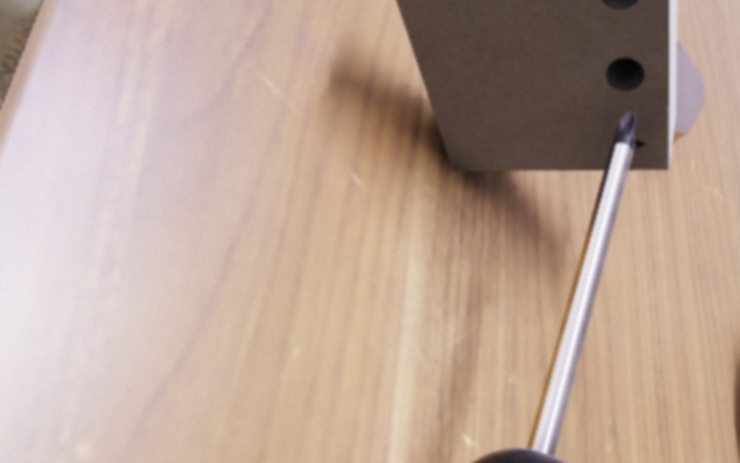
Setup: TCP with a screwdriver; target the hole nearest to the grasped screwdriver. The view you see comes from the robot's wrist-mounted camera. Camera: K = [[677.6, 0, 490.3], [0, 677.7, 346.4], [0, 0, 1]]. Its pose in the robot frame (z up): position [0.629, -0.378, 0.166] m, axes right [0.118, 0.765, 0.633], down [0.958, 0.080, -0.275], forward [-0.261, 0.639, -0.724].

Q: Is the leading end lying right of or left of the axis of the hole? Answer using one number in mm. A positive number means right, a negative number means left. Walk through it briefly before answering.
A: Leading end at x=631, y=113, hole at x=624, y=74
Gap along the axis ≈ 18.2 mm
Pushed straight in, it lands at x=639, y=71
Its miss has a component of 13.4 px right
Scale that way ≈ 3.54 px/mm
Offset = 13.4 / 3.54 = 3.8 mm
Answer: 3.8
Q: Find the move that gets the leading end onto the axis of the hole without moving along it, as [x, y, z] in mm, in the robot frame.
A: [-0.7, -1.5, -3.8]
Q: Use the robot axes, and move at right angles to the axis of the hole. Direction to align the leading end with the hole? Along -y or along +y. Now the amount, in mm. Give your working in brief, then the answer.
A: Move right ≈ -3.8 mm, along [0.32, 0.68, 0.66]
Move farther from the camera ≈ 1.7 mm, along [0.28, 0.60, -0.75]
y: -3.8 × 0.68 + 1.7 × 0.6 = -1.6 mm
Answer: -y, 1.6 mm
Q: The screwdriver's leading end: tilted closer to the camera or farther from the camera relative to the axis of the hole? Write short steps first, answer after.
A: If it were straight, the screwdriver would be seen about 39° from end-on
It's seen about 44° from end-on
Its back end leans 44 - 39 = 5° farther from the camera, so its leading end points closer to the camera
Answer: closer
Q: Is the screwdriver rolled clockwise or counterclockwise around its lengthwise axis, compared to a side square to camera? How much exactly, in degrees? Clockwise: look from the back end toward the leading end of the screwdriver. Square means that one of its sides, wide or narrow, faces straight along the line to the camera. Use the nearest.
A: counterclockwise, 15°
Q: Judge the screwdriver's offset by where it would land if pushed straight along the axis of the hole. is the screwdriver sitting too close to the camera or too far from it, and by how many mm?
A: too close to the camera, 1.7 mm
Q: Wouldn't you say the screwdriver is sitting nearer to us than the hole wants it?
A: Yes
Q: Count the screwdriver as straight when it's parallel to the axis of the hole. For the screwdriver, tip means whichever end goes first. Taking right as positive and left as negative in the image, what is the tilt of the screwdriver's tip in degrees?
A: 4°
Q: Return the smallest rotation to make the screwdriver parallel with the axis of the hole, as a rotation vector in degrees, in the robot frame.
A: [-3, -6, 0]
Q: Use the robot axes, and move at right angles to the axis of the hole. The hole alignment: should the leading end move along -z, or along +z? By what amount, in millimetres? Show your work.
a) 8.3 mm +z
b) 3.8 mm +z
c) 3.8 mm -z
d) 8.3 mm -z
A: Move right ≈ -3.8 mm, along [0.32, 0.68, 0.66]
Move farther from the camera ≈ 1.7 mm, along [0.28, 0.60, -0.75]
z: -3.8 × 0.66 + 1.7 × -0.75 = -3.8 mm
Answer: c
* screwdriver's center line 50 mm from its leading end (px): x=591, y=262
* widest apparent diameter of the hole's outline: 39 px
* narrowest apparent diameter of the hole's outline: 33 px
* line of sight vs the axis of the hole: 36°
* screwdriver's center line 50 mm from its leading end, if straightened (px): x=607, y=254
